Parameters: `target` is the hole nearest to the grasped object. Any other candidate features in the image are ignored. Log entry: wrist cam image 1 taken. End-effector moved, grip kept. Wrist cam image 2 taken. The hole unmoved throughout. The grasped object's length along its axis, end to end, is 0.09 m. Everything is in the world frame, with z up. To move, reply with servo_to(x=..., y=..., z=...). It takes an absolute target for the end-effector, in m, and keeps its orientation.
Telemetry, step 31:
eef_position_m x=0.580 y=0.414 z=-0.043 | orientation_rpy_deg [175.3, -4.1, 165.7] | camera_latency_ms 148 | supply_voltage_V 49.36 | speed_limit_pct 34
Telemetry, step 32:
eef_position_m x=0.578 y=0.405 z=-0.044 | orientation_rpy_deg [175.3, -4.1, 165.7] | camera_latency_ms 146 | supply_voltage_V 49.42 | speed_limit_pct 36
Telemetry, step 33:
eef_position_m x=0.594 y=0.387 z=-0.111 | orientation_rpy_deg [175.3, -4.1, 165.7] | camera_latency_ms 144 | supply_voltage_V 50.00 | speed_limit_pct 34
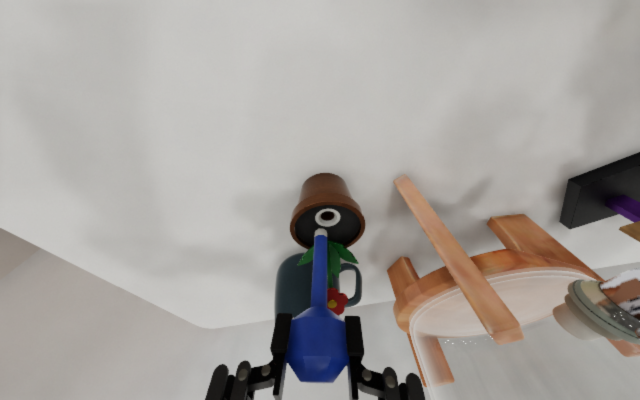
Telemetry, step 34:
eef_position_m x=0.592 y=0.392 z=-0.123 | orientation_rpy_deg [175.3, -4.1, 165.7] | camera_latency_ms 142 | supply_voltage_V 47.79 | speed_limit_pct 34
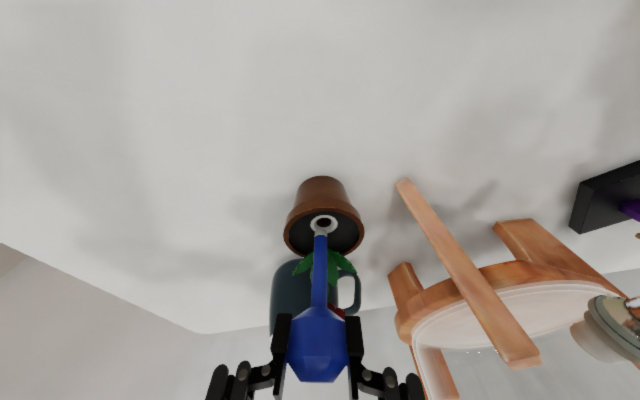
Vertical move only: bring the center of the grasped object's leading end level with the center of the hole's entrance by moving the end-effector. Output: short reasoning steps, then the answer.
Now at x=0.592 y=0.392 z=-0.123
Move by x=0.000 y=0.000 z=-0.003
x: 0.592 + 0.000 = 0.592
y: 0.392 + 0.000 = 0.392
z: -0.123 - 0.003 = -0.126
Answer: servo_to(x=0.592, y=0.392, z=-0.126)
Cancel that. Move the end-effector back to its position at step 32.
servo_to(x=0.578, y=0.405, z=-0.044)
